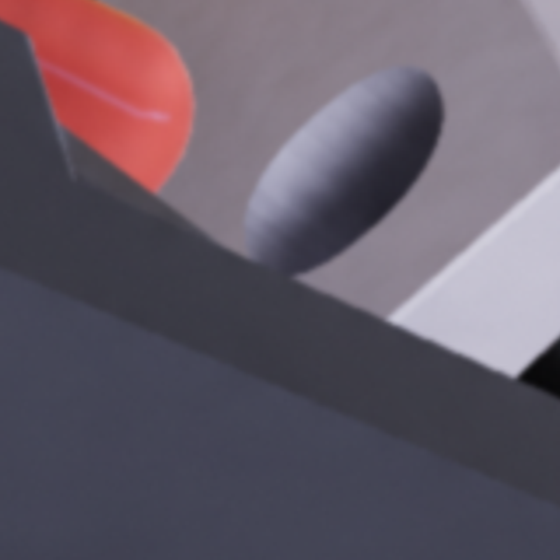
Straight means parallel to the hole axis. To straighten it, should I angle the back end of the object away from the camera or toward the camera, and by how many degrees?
Away from the camera, 4 degrees

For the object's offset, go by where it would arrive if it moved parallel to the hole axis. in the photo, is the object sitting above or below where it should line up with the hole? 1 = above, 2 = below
2

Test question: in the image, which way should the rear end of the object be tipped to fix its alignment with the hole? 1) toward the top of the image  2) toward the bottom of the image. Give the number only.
1

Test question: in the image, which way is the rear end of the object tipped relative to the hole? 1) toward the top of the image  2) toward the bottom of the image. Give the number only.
2

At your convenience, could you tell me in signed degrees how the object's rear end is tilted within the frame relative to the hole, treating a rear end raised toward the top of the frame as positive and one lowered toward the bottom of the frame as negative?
-8°

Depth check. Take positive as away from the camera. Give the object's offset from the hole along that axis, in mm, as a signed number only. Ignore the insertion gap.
-4

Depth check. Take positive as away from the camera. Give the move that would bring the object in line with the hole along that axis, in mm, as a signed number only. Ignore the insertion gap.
+4
